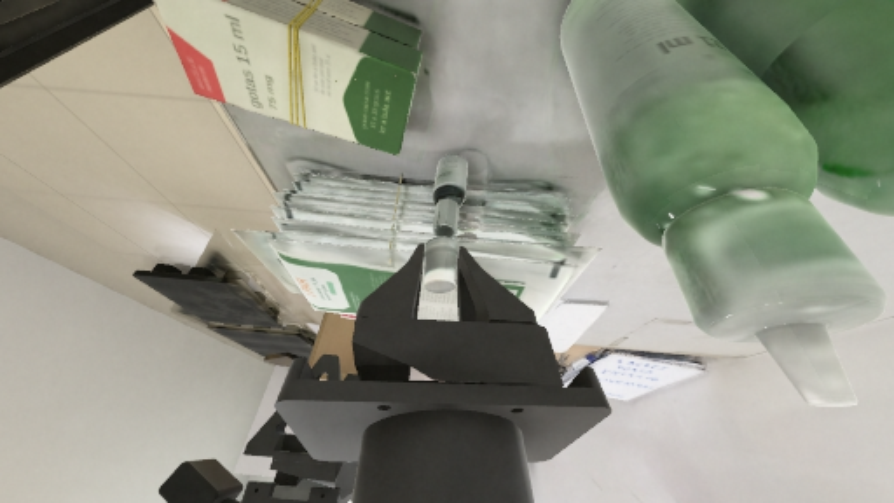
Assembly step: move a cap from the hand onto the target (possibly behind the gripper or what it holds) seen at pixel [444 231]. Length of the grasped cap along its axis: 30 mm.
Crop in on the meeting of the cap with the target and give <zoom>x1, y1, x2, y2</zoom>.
<zoom>360, 160, 540, 340</zoom>
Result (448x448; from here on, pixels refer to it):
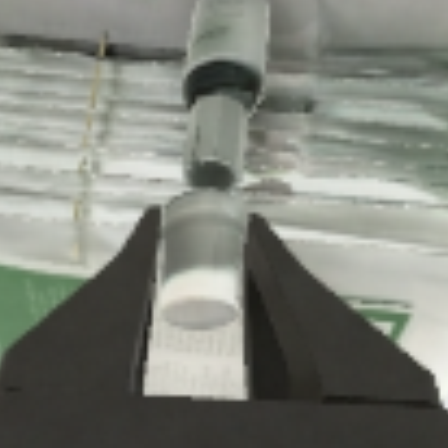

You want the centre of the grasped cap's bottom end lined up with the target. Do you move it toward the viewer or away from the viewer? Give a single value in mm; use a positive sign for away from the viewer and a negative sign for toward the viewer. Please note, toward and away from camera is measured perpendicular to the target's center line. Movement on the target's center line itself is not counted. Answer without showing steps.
9.6

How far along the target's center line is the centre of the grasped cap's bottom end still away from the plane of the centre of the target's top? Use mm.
18.6 mm

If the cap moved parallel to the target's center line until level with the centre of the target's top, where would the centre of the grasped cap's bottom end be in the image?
(212, 154)

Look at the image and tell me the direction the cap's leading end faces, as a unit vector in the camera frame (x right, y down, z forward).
[0.04, -0.83, 0.55]

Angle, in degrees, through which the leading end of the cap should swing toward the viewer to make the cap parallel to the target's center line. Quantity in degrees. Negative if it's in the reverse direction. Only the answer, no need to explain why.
0

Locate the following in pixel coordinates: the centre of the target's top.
(211, 176)

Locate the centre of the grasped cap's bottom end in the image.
(205, 211)

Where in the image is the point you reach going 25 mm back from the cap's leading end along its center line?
(200, 298)
